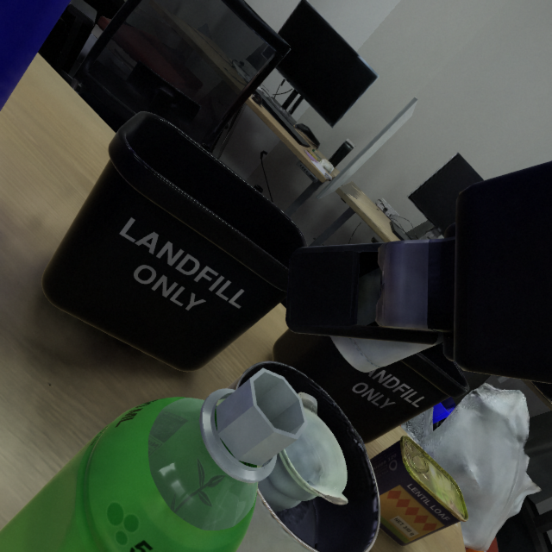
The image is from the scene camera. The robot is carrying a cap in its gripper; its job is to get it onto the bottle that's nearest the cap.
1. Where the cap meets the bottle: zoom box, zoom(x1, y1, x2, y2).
zoom(170, 260, 460, 550)
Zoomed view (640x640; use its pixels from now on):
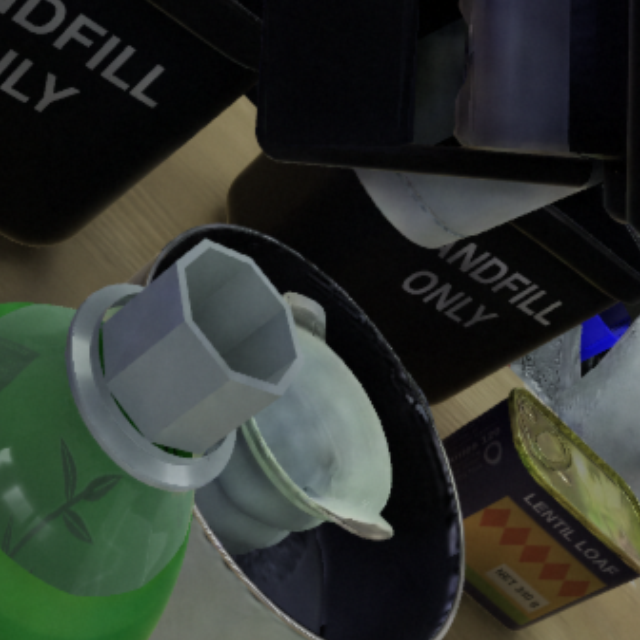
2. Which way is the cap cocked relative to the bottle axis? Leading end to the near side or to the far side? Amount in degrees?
1.6° to the far side
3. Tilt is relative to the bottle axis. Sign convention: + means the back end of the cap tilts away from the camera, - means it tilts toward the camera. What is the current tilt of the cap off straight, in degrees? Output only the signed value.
-1.6
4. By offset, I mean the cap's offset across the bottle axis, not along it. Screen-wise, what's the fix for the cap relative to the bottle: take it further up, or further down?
Take it further down on the screen.
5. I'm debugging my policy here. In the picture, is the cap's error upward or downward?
Upward
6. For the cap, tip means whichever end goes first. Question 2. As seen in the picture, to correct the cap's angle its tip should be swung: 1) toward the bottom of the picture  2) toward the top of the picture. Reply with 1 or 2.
1
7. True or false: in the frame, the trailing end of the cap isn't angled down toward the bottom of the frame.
False
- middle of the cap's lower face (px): [387, 138]
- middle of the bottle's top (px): [241, 313]
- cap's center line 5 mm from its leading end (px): [421, 122]
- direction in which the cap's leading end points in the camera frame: [-0.77, 0.45, 0.45]
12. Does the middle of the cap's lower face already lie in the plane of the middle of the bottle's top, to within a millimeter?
no
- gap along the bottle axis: 33.4 mm
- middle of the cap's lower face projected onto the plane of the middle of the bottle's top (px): [218, 277]
